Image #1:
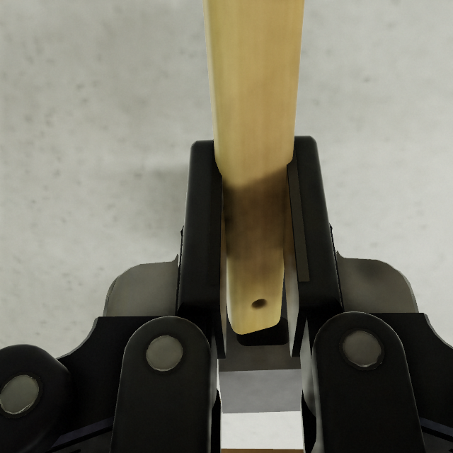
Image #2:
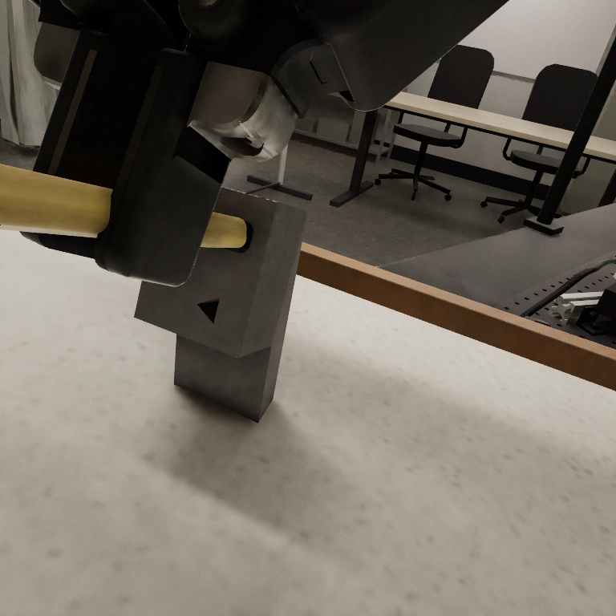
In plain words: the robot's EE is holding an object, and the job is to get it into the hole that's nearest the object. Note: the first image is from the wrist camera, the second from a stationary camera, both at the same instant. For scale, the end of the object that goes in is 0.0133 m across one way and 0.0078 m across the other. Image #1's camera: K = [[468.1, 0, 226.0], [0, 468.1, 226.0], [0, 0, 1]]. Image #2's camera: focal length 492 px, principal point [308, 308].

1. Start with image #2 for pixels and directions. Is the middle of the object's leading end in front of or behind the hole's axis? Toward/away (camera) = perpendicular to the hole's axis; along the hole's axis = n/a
In front
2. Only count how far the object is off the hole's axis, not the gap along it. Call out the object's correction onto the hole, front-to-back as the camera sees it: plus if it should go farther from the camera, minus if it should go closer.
+2.5 mm
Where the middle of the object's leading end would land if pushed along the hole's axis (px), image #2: [236, 234]
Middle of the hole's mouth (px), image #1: [263, 330]
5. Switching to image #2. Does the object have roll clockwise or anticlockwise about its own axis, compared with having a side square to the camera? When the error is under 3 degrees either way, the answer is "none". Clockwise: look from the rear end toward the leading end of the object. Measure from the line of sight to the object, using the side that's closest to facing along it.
Anticlockwise
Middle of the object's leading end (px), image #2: [228, 233]
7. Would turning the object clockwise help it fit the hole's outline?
Yes.
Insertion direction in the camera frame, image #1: [0.04, 0.71, 0.70]
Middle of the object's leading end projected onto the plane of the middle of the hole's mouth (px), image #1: [254, 331]
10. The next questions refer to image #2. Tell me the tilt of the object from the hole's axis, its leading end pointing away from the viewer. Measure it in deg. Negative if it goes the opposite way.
0
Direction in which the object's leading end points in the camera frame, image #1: [0.04, 0.71, 0.70]
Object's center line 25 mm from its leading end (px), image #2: [173, 225]
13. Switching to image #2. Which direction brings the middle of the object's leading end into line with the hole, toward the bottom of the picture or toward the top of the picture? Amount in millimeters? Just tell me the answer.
0.2 mm up
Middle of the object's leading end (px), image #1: [254, 321]
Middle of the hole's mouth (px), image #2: [228, 232]
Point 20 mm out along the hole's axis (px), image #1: [264, 284]
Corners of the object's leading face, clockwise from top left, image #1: [228, 316], [271, 305], [280, 327], [235, 339]
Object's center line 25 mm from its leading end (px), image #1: [254, 259]
